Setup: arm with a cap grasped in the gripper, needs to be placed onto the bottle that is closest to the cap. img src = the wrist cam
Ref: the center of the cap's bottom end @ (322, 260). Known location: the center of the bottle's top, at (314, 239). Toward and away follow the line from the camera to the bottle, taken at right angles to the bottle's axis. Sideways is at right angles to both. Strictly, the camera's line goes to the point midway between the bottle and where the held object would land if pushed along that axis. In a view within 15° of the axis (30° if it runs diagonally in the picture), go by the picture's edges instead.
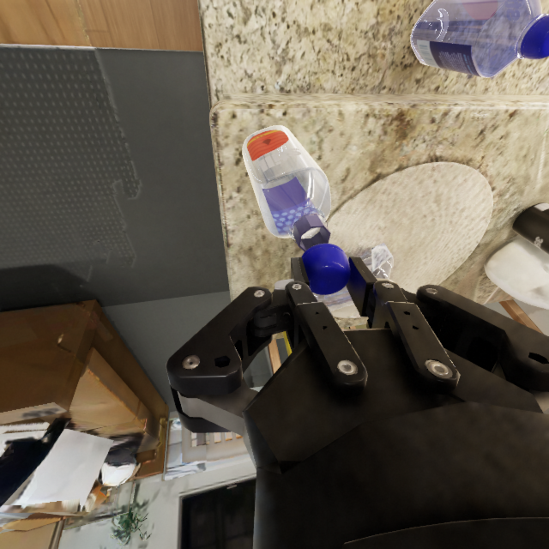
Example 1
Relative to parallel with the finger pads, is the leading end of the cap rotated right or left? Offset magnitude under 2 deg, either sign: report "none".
none
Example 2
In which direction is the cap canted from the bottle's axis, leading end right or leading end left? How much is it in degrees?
right, 10 deg
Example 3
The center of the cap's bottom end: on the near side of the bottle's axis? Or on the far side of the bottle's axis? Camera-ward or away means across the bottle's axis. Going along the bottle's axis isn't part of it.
near side
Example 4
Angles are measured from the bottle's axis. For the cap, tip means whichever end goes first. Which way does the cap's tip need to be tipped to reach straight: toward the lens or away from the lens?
Toward the lens, by 5°.
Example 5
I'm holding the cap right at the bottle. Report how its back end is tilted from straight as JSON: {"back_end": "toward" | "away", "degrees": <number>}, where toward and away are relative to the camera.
{"back_end": "toward", "degrees": 5}
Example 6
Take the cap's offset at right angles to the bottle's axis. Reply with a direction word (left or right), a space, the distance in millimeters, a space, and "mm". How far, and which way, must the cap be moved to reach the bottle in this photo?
right 1.7 mm
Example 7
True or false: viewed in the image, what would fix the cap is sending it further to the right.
True
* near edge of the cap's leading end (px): (314, 244)
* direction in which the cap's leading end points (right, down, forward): [-0.01, -0.71, 0.71]
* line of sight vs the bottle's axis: 43 deg
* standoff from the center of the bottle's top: 28.2 mm
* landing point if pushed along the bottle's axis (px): (309, 235)
